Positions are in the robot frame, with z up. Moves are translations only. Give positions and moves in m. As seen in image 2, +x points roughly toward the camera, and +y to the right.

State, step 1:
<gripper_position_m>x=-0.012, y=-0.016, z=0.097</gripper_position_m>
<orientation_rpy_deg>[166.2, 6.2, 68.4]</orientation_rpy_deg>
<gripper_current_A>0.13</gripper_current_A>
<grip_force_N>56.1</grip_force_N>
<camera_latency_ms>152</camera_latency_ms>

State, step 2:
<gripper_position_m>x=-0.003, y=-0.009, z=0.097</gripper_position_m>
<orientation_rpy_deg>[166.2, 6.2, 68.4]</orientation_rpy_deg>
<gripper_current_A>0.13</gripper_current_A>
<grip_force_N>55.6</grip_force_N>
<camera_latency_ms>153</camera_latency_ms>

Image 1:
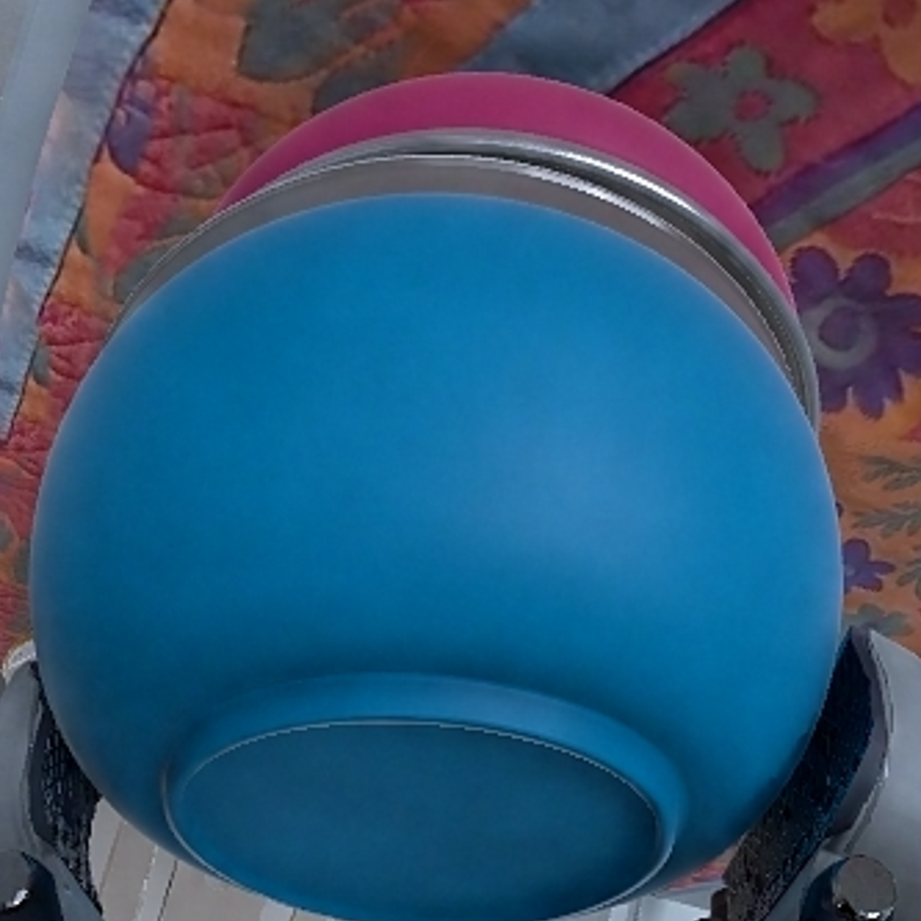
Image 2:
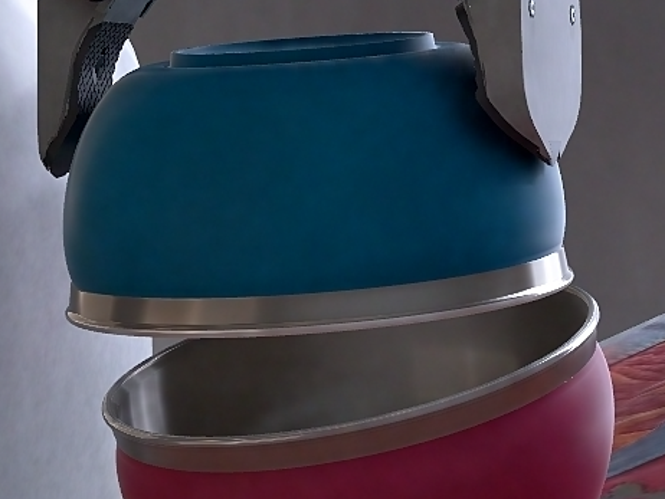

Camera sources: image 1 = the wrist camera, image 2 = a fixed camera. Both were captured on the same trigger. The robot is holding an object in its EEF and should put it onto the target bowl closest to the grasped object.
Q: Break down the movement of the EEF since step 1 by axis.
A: x=0.009, y=0.007, z=0.000
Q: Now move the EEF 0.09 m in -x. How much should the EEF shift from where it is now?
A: x=-0.090, y=0.000, z=0.000
